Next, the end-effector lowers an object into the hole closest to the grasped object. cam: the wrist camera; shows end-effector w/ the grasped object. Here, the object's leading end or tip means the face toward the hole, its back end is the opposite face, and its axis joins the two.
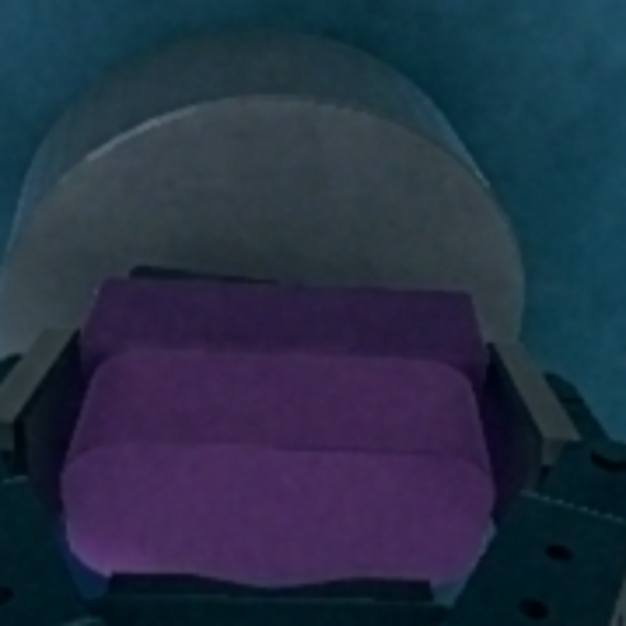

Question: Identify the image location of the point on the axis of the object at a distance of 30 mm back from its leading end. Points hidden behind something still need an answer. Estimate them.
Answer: (280, 478)

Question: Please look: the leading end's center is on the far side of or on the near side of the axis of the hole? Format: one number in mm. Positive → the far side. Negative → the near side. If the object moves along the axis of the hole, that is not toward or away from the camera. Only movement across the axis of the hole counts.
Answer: -20.5

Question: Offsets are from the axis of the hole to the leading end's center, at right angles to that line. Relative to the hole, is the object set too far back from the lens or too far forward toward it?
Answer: Too far forward toward the lens, 20.5 mm.

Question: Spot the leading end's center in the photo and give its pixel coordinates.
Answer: (285, 356)

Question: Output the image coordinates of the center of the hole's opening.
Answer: (271, 343)

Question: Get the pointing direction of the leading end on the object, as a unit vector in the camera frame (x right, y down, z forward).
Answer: [-0.02, -0.55, 0.84]

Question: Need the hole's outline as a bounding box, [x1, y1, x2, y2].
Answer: [111, 263, 430, 410]

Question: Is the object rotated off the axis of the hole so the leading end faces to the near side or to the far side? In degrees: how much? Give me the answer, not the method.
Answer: Far side, 2 deg

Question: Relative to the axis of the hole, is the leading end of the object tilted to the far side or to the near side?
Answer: Far side

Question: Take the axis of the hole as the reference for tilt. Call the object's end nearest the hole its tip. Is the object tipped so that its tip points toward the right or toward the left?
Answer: Its tip points toward the right.

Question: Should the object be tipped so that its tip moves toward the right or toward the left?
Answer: Its tip should move toward the left.

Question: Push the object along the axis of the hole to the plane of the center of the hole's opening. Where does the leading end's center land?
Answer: (268, 266)

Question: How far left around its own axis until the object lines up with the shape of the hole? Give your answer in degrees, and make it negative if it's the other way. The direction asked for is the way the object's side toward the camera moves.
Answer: -11

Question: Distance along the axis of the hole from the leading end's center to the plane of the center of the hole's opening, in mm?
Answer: 30.3 mm

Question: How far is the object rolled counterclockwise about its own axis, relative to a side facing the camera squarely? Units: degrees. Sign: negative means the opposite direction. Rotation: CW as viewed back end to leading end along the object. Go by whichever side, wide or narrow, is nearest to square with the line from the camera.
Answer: 0

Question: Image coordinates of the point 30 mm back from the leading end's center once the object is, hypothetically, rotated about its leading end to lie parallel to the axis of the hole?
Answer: (308, 478)

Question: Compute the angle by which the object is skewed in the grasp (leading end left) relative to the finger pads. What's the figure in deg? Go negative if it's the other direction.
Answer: 0

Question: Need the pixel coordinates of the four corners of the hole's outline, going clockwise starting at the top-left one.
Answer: (131, 263), (430, 300), (388, 410), (111, 386)
